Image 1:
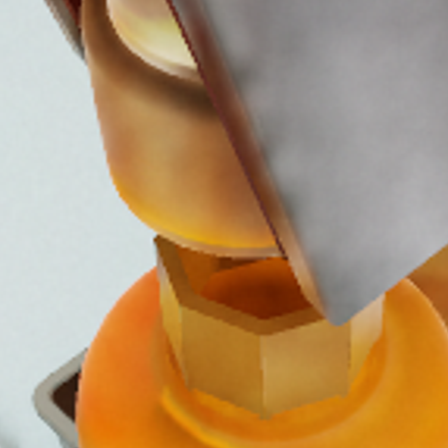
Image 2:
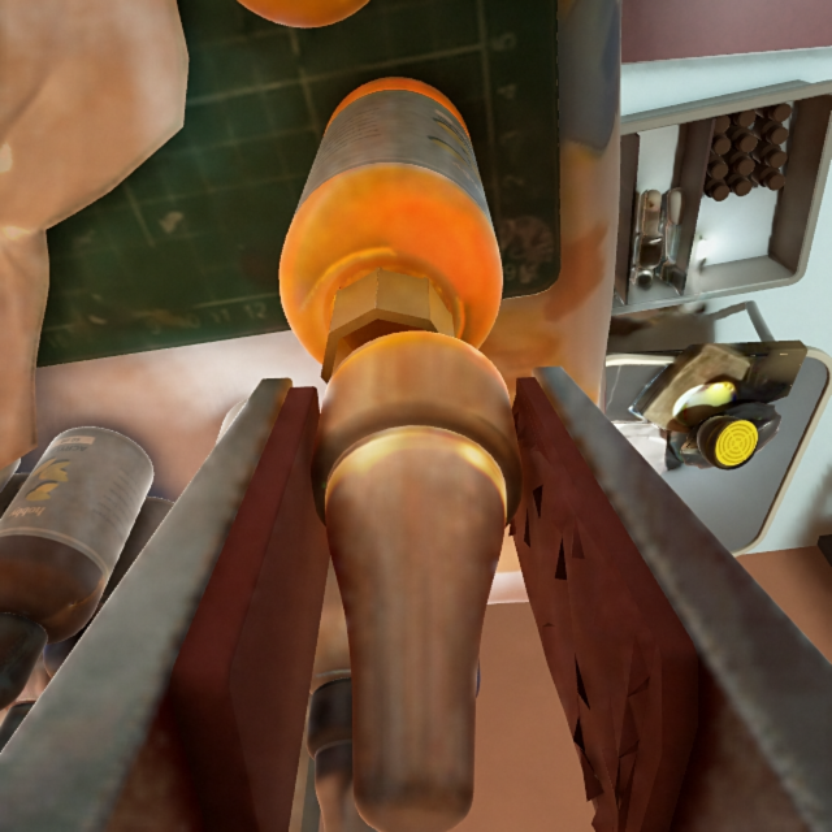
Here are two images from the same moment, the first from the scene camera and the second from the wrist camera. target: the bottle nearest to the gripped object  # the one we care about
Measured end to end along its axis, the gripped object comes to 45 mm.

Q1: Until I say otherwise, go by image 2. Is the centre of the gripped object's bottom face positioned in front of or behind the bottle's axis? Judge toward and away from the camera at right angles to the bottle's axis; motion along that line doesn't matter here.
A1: behind

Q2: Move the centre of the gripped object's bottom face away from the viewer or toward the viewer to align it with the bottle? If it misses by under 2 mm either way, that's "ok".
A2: ok

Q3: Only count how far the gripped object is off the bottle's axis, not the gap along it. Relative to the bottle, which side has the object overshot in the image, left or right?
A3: Right

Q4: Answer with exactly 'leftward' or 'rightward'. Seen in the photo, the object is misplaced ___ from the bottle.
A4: rightward

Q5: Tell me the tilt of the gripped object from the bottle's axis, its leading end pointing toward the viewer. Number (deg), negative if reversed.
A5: -4

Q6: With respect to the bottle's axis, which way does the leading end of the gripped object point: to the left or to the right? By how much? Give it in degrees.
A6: right, 1°
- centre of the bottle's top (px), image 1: [269, 242]
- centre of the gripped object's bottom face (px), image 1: [259, 138]
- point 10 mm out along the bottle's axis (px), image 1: [268, 150]
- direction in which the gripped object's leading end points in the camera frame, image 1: [0.10, 0.60, 0.80]
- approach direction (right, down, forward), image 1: [0.04, 0.64, 0.77]
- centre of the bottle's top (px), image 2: [388, 368]
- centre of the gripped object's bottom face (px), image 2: [416, 412]
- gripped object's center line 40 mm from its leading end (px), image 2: [414, 742]
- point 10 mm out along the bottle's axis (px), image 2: [385, 417]
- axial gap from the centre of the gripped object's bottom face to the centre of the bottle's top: 7.3 mm
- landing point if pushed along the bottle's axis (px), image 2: [416, 377]
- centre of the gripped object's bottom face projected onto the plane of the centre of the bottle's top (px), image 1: [260, 205]

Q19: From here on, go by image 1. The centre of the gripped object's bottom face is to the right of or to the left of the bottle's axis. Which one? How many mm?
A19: left, 0.7 mm
